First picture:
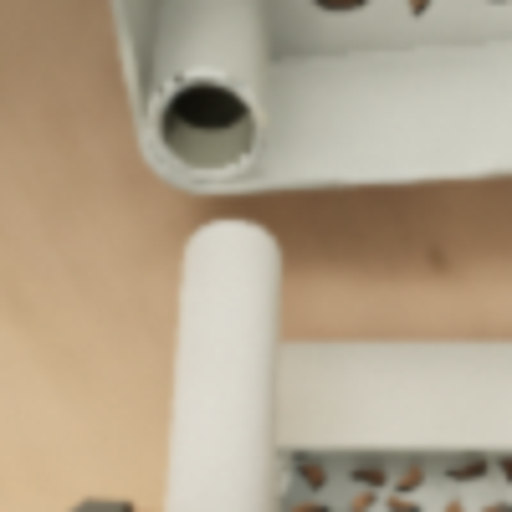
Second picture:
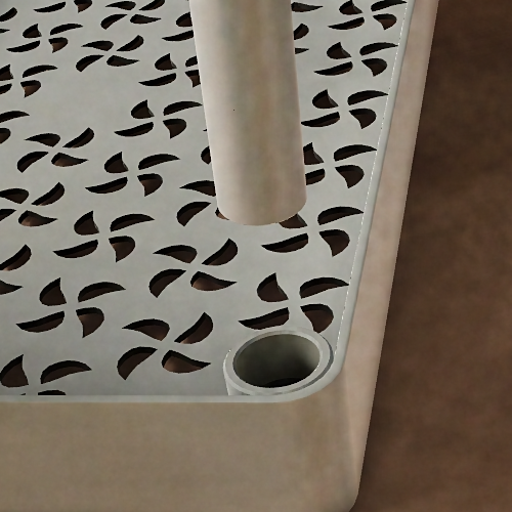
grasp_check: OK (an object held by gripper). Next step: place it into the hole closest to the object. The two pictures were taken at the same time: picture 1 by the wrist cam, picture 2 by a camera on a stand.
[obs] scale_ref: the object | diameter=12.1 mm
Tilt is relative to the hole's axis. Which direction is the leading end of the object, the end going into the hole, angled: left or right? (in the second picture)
left
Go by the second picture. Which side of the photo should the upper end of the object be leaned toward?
The left.
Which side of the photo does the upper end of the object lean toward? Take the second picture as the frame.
The right.
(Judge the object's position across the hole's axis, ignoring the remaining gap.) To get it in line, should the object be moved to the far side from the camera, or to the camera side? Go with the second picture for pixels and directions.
To the camera side, 3.8 mm.
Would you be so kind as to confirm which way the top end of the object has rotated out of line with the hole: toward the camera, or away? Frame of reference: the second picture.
Toward
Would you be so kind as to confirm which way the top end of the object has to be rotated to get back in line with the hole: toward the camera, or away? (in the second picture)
Away
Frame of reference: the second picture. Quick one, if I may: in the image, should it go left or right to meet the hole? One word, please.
left
